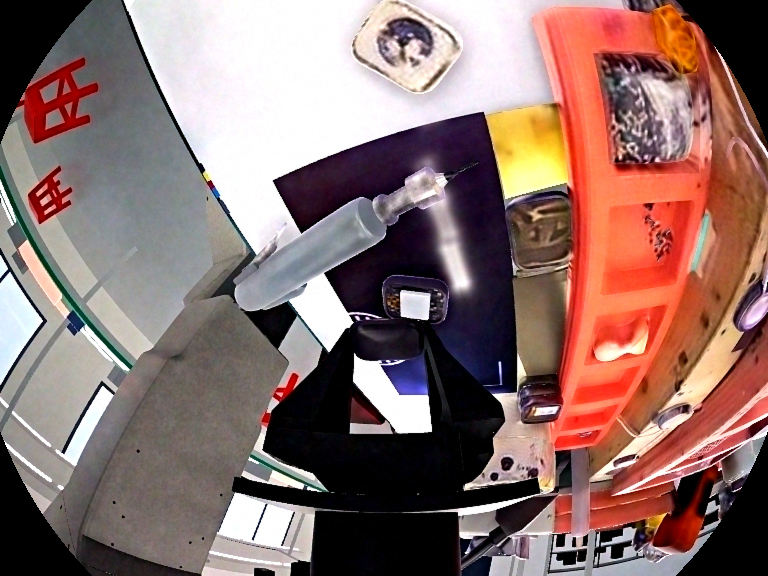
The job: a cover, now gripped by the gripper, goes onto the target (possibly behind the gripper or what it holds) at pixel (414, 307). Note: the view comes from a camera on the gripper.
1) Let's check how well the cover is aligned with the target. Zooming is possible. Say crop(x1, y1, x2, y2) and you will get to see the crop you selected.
crop(310, 230, 460, 380)
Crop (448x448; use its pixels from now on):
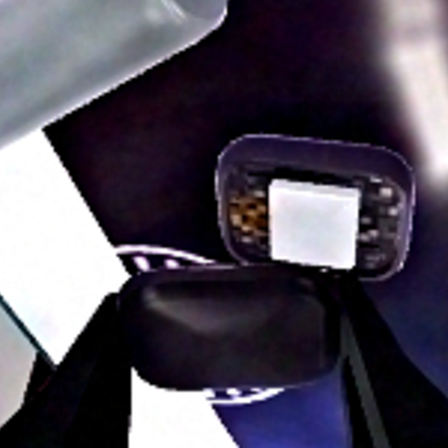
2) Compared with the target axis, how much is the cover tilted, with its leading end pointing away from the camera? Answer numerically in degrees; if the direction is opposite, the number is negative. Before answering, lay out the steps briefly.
Leading end at (232, 326)
10 mm back along its center line: (231, 367)
If it were straight, that would be at (219, 367)
The difference has a component of 1.9 px nearer to the camera
At about 2.91 px/mm, that's 1.9 / 2.91 = 0.7 mm
Its back end leans asin(0.7 / 10) = 4° that way, so its leading end points further from the camera
Final answer: 4
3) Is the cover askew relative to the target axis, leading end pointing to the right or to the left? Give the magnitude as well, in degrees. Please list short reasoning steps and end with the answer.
Leading end at (232, 326)
10 mm back along its center line: (231, 367)
If it were straight, that would be at (219, 367)
The difference has a component of 11.8 px to the right
At about 5.36 px/mm, that's 11.8 / 5.36 = 2.2 mm
Its back end leans asin(2.2 / 10) = 13° that way, so its leading end points to the left
Final answer: left, 13 deg
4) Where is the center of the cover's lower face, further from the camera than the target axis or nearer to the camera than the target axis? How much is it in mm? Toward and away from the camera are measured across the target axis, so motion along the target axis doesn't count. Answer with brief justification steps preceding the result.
Leading end at (232, 326), target at (312, 231)
Gap along the axis ≈ 35.4 mm
Pushed straight on, it lands at (268, 202)
Its miss has a component of 17.4 px nearer to the camera
Scale that way ≈ 3.1 px/mm
Offset = 17.4 / 3.1 = 5.6 mm
Final answer: nearer, 5.6 mm
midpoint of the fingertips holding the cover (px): (231, 303)
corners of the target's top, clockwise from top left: (267, 186), (359, 198), (353, 272), (269, 261)
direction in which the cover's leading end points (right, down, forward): [0.01, -0.65, 0.76]
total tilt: 13 deg
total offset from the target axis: 12.4 mm
